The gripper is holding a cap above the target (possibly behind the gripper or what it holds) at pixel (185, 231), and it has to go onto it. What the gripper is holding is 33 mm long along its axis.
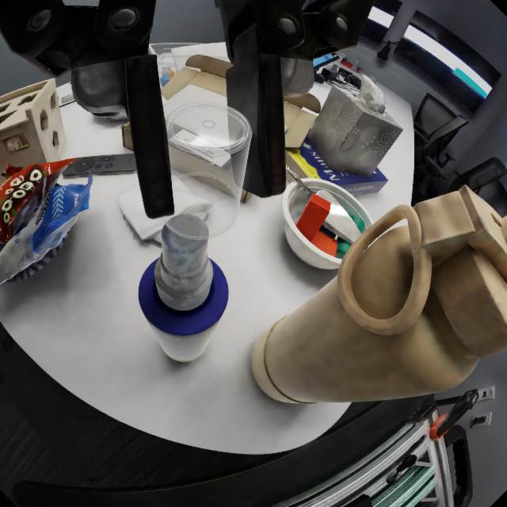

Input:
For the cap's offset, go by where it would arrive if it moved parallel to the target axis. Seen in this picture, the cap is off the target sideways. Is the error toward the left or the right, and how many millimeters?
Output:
Toward the right, 4.0 mm
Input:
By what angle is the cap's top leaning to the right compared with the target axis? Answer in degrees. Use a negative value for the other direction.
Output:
-1
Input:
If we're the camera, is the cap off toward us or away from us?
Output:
away from us
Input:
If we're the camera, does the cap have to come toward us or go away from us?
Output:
toward us
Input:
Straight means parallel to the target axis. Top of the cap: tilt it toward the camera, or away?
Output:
Away
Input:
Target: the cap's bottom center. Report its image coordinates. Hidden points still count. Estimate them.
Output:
[199, 203]
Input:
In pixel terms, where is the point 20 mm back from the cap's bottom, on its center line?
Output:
[203, 161]
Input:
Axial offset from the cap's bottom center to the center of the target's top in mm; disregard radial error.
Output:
10.0 mm
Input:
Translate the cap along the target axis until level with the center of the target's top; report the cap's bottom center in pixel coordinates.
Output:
[196, 222]
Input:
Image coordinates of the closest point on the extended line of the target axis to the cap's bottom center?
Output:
[186, 213]
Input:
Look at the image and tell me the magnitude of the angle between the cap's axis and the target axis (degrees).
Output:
8
